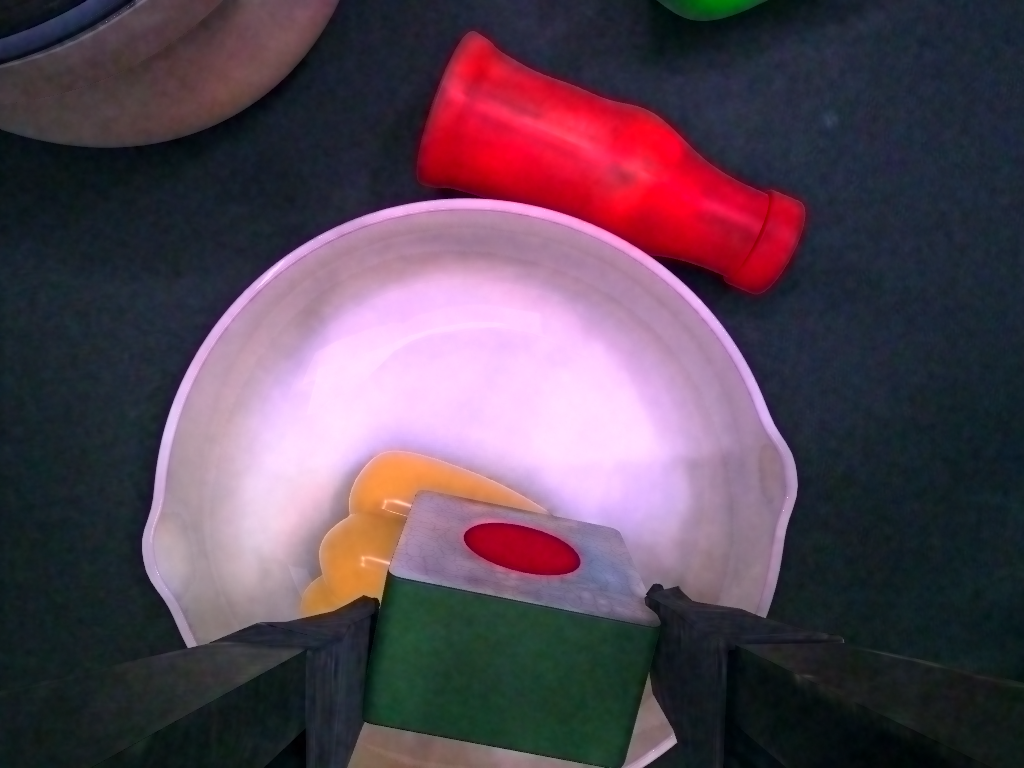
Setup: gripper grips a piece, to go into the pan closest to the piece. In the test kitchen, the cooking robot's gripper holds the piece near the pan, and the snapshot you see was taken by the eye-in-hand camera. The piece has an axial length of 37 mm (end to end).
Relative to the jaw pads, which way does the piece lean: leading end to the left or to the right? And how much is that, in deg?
1 deg left
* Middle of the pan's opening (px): (469, 513)

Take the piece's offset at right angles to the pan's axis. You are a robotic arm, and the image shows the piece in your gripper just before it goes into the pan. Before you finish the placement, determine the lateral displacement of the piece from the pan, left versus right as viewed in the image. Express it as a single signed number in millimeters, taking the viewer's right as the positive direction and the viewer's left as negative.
+7.0 mm

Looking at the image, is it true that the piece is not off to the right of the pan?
No
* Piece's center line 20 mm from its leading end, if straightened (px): (505, 601)

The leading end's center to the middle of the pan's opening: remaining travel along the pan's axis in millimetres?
Unclear from nearly end-on: about 0 to 8 mm. A side view would settle it.

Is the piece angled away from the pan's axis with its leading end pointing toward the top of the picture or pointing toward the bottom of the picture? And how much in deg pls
6 deg up

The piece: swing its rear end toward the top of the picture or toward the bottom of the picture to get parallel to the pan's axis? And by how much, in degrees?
6 deg up
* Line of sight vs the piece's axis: 23 deg
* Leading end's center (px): (506, 562)
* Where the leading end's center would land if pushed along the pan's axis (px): (507, 556)

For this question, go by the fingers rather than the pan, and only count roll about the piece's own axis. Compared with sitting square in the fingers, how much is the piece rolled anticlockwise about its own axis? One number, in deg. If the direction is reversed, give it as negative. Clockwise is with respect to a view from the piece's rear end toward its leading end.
-12
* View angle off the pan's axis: 13 deg

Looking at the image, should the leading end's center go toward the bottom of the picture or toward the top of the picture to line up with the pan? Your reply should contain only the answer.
Up
